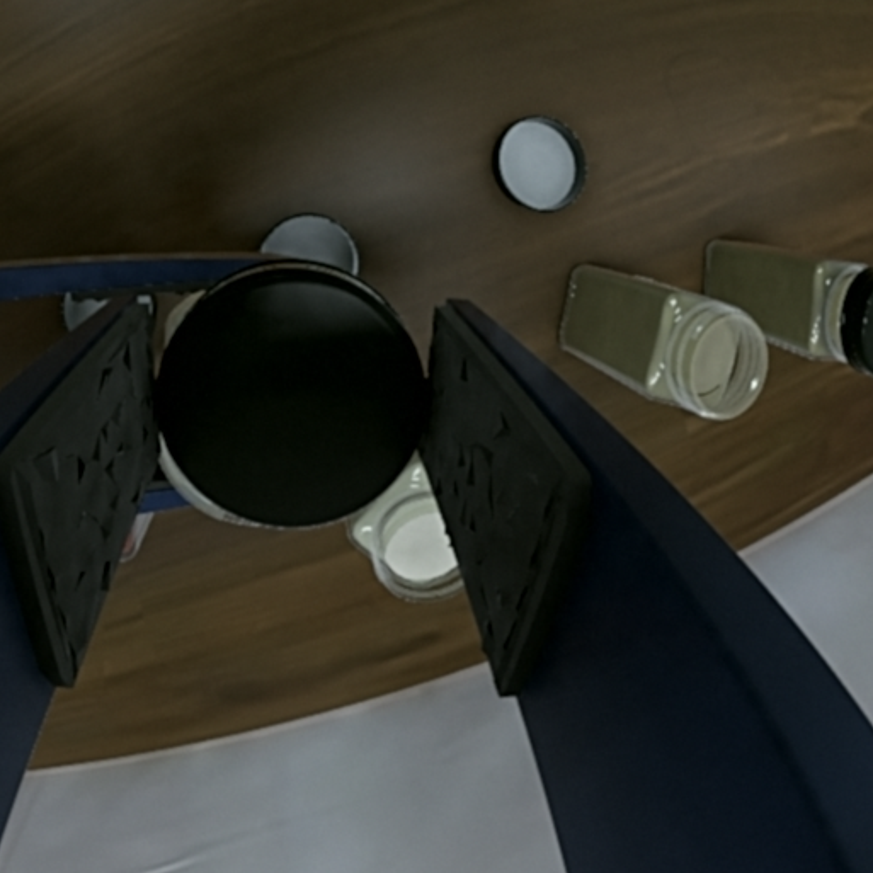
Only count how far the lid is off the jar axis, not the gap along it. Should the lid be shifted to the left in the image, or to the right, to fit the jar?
It should be shifted to the left.
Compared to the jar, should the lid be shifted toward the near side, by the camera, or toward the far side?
Toward the far side, 10.6 mm.
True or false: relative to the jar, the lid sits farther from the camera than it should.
False
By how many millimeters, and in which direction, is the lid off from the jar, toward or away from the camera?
10.6 mm toward the camera
